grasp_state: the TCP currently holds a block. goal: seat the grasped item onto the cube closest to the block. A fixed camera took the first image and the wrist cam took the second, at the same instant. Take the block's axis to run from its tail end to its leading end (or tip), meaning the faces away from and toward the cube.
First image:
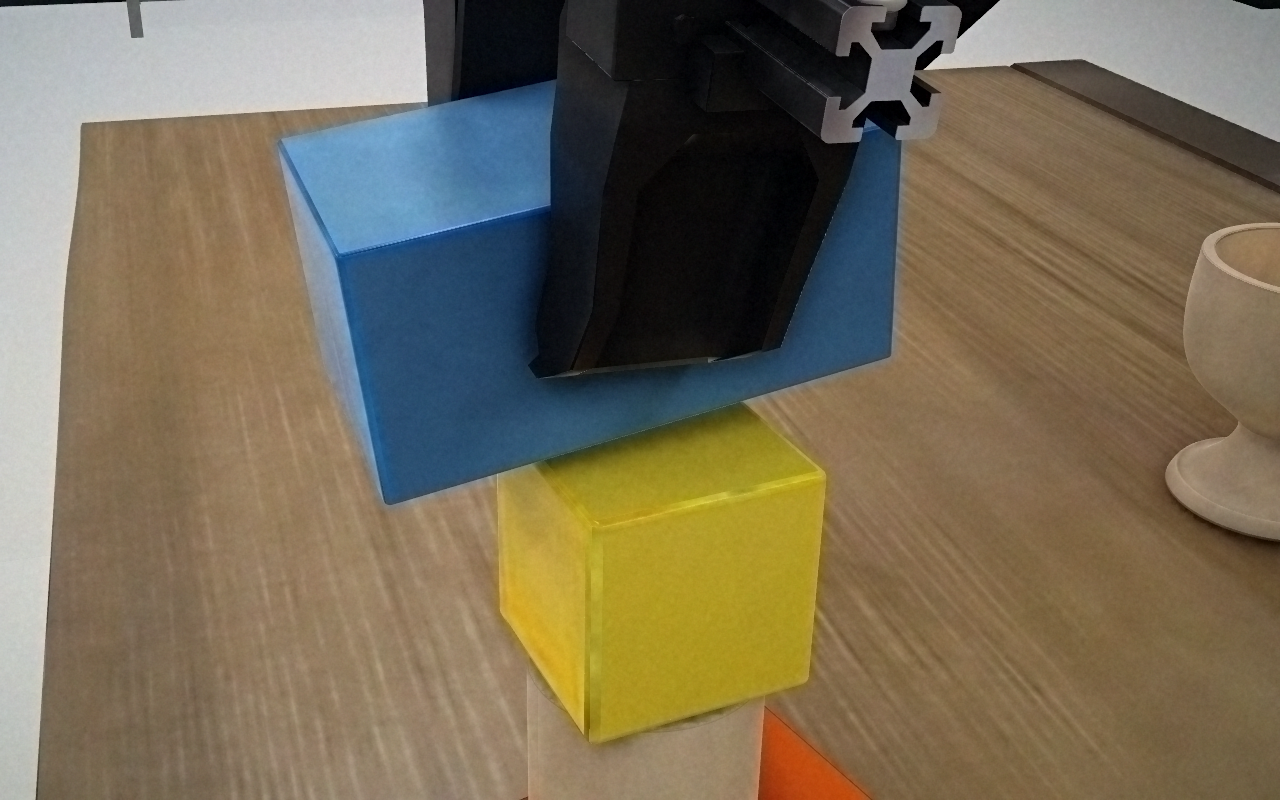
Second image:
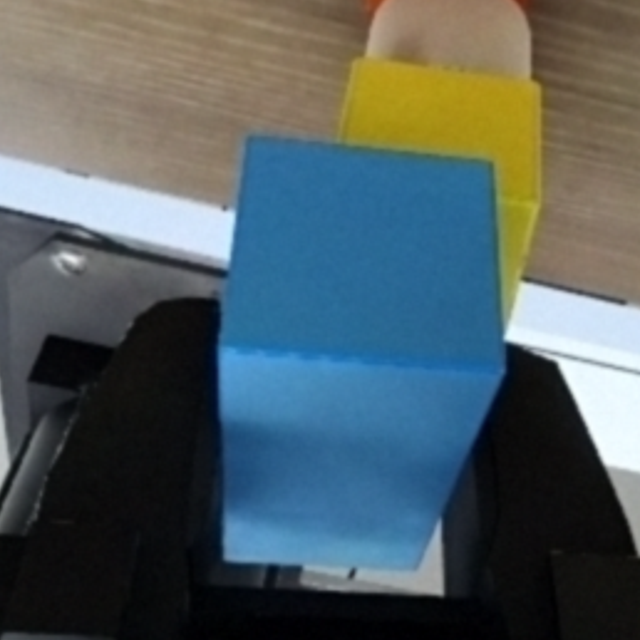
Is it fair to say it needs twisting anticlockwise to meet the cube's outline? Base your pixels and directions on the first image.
Yes

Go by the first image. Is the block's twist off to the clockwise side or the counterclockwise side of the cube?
clockwise

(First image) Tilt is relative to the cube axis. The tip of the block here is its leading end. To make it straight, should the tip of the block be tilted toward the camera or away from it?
The tip should be tilted 8° toward the camera.

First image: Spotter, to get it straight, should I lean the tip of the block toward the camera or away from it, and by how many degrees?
Toward the camera, 8°

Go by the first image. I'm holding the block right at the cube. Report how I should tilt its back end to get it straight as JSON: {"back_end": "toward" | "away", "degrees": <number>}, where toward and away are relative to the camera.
{"back_end": "away", "degrees": 8}

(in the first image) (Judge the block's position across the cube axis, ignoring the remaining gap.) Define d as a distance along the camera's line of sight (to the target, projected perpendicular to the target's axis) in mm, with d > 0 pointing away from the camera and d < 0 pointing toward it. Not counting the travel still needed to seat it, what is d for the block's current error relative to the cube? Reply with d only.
8.2

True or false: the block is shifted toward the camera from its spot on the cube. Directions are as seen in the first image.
False

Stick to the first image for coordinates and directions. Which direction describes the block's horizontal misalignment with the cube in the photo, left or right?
Left

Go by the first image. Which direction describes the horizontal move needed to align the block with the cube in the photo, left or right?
Right

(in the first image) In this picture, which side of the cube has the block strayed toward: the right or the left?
It has strayed toward the left.

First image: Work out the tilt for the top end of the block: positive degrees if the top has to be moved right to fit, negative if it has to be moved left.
+5°

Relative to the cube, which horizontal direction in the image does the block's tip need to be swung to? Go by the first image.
Left

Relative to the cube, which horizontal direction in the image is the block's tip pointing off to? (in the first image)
Right
